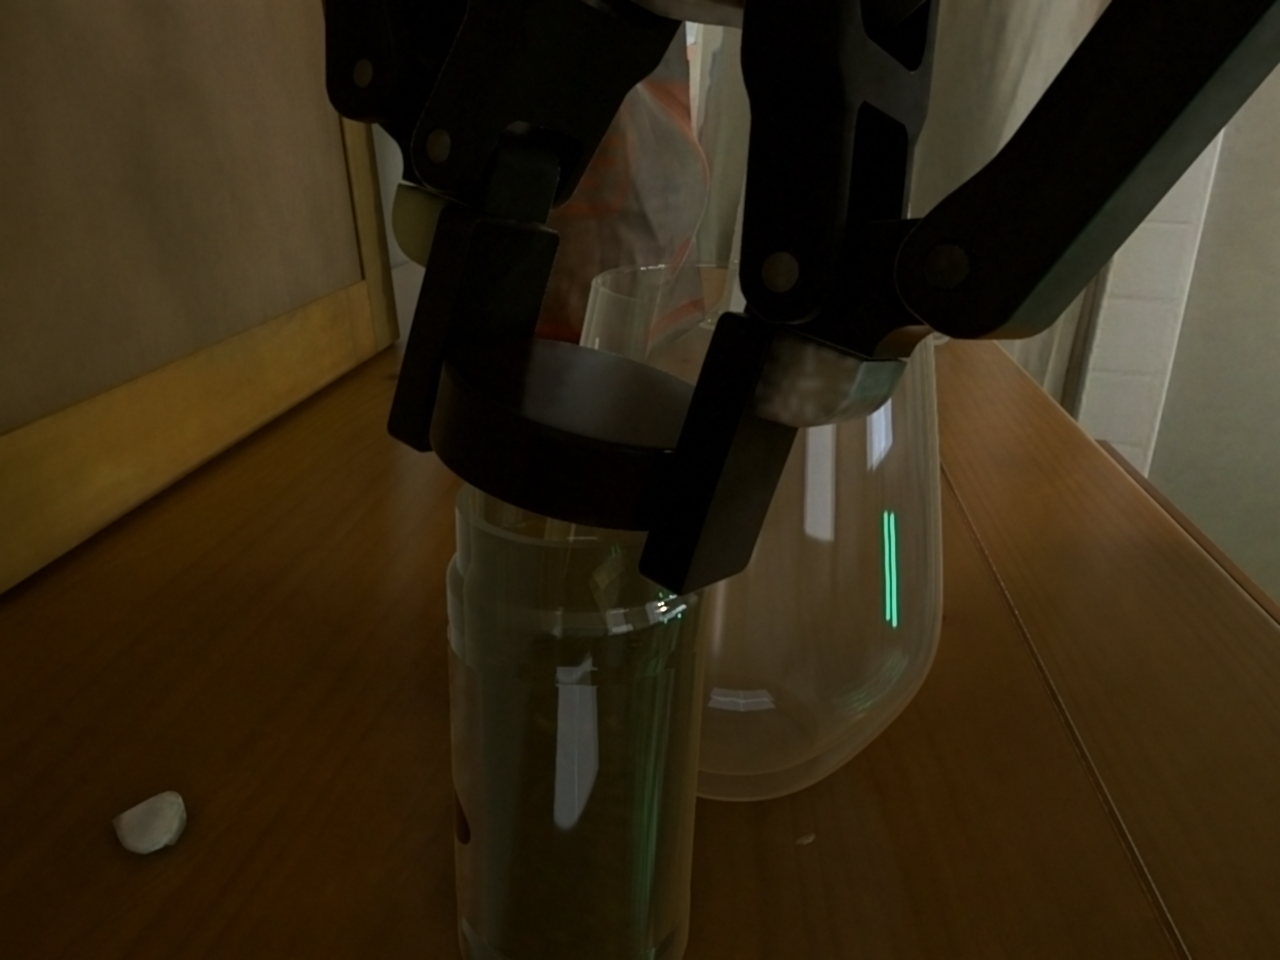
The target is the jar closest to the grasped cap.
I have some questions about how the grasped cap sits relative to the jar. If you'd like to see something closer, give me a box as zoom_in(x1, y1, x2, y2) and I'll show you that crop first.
zoom_in(360, 390, 850, 880)
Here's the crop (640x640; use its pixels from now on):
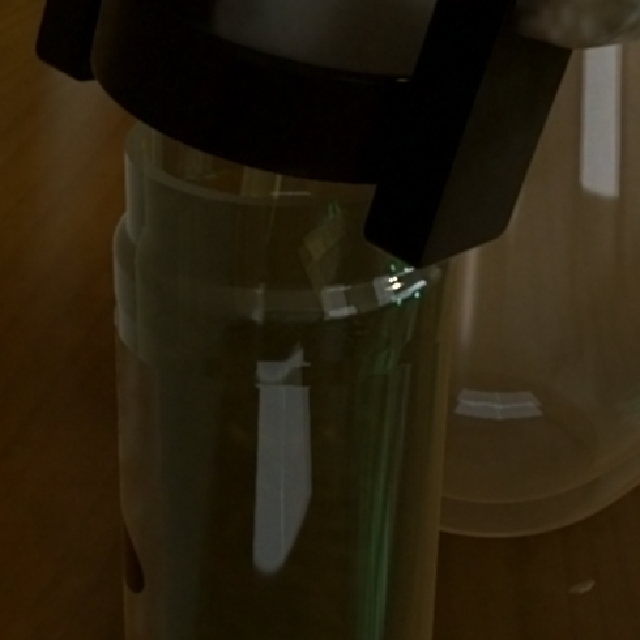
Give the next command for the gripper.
Swing the grasped cap's top 12 degrees left and 3 degrees away from the camera, pivoting on its lower end. Shift the grasped cap 2 mm away from the camera. Then slide it straight on.
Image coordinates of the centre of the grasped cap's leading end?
[282, 94]
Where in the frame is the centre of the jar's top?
[289, 140]
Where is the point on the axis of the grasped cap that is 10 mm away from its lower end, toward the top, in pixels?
[302, 13]
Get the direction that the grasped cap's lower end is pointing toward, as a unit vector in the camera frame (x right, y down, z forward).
[-0.25, 0.90, 0.37]
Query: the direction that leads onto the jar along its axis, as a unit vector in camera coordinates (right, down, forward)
[-0.04, 0.94, 0.34]
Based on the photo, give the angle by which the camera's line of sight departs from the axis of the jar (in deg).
69 degrees
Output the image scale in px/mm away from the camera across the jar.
3.1
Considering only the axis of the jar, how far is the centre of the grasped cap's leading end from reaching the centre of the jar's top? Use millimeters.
7 mm
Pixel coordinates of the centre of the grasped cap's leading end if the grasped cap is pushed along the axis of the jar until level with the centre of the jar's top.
[281, 147]
